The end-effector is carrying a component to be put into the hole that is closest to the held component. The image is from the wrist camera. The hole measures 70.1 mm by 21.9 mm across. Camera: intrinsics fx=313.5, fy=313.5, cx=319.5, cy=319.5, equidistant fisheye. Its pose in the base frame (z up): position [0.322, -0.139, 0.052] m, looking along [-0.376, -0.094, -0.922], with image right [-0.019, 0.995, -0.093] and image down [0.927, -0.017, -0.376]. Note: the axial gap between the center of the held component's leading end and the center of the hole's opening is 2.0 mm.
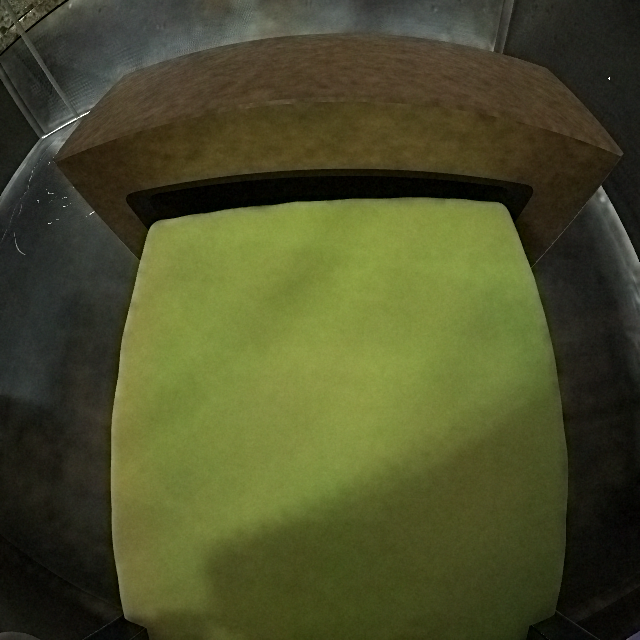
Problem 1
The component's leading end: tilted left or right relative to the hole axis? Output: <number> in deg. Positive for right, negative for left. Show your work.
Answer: Leading end at (327,229)
50 mm back along its center line: (335,508)
If it were straight, that would be at (324,508)
The difference has a component of 12.0 px right
At about 6.6 px/mm, that's 12.0 / 6.6 = 1.8 mm
Its back end leans asin(1.8 / 50) = 2° that way, so its leading end points left
Answer: -2
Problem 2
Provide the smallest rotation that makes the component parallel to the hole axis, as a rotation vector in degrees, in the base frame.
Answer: [0, -1, -2]
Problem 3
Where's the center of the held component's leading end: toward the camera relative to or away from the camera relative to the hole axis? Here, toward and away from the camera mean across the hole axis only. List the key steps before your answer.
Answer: Leading end at (327,229), hole at (327,217)
Gap along the axis ≈ 2.0 mm
Pushed straight in, it lands at (327,222)
Its miss has a component of 5.1 px away from the camera
Scale that way ≈ 3.2 px/mm
Offset = 5.1 / 3.2 = 1.6 mm
Answer: away
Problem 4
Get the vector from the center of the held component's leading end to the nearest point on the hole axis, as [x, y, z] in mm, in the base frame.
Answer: [0.0, 0.0, 1.6]
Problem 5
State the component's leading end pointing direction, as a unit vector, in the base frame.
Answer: [-1.00, -0.04, 0.01]
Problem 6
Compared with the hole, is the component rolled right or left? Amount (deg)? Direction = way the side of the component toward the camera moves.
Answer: 1° left
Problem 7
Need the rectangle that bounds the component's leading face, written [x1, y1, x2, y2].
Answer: [149, 197, 505, 268]
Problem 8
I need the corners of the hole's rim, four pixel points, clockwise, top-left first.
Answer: (145,195), (512,188), (474,252), (186,255)
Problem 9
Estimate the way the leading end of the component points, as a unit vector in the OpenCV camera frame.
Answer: [-0.02, -0.93, 0.37]
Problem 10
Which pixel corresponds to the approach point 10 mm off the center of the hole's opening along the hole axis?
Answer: (326,258)
